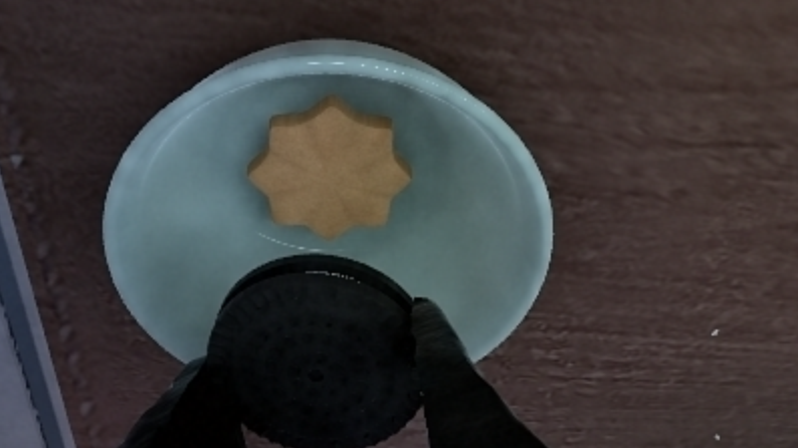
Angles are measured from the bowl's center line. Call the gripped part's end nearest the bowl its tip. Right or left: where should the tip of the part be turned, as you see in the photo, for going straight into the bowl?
left
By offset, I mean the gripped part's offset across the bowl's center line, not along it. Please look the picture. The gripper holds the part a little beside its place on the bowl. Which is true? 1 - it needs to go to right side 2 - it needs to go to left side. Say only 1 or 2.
1
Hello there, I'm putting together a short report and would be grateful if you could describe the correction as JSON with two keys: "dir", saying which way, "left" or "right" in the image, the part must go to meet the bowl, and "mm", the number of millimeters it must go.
{"dir": "right", "mm": 1}
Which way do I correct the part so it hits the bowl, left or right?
right
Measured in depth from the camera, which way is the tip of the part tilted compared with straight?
Away from the camera
